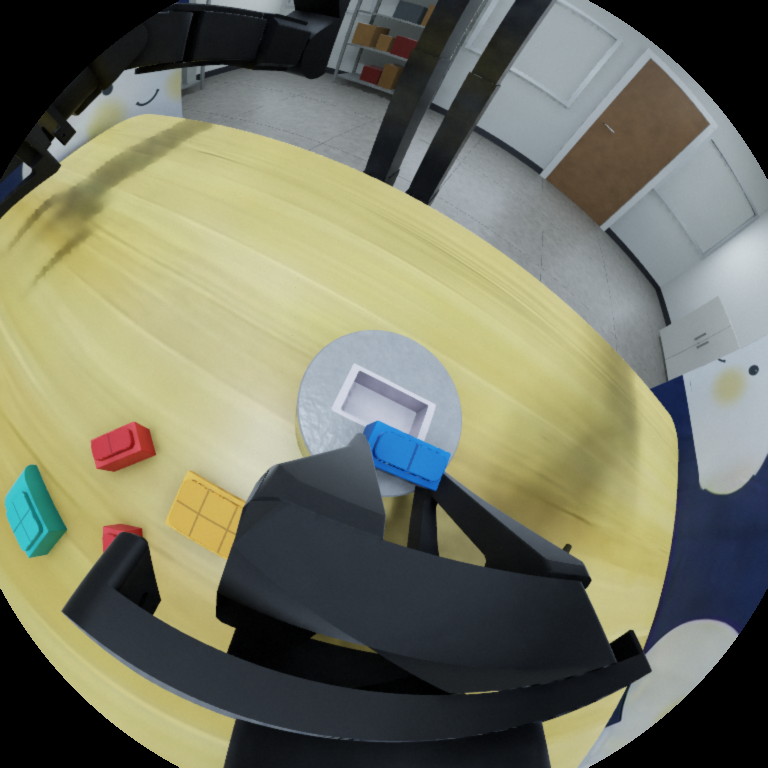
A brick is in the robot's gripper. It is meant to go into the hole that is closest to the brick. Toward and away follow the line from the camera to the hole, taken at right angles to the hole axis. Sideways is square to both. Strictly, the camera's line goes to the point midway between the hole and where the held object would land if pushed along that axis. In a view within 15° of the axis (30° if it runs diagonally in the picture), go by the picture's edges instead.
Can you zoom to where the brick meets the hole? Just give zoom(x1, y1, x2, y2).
zoom(220, 330, 530, 640)
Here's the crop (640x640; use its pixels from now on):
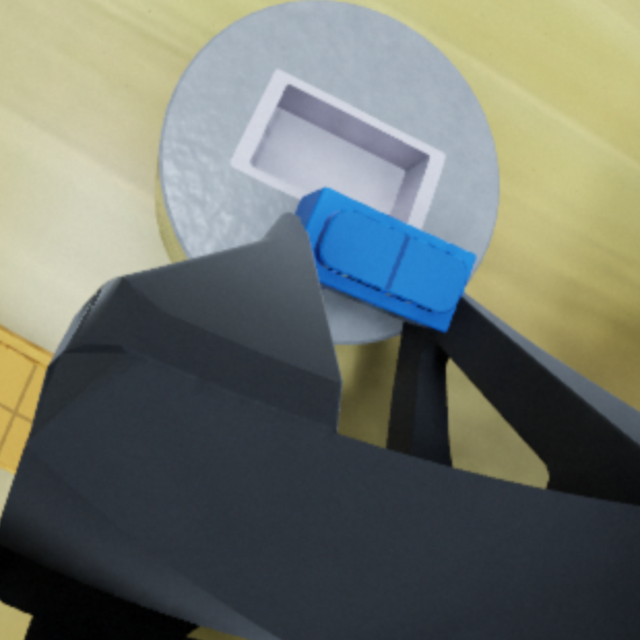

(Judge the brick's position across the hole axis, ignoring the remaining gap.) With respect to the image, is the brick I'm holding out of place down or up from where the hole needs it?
down

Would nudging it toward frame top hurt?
No

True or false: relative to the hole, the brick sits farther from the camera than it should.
False

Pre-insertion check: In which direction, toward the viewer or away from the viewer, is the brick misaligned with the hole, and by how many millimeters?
Toward the viewer, 10.5 mm

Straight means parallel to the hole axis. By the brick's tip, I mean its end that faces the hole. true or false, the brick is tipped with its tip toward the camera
false

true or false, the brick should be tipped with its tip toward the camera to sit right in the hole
true

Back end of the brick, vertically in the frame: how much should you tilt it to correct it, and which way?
4.4°, up

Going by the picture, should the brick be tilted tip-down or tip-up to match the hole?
tip-down
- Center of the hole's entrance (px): [344, 159]
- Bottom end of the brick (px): [357, 261]
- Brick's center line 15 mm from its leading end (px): [380, 262]
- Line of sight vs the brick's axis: 16.3 deg
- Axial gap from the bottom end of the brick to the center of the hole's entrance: 3.9 mm
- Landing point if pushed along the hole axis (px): [351, 263]
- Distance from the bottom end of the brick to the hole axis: 22.5 mm
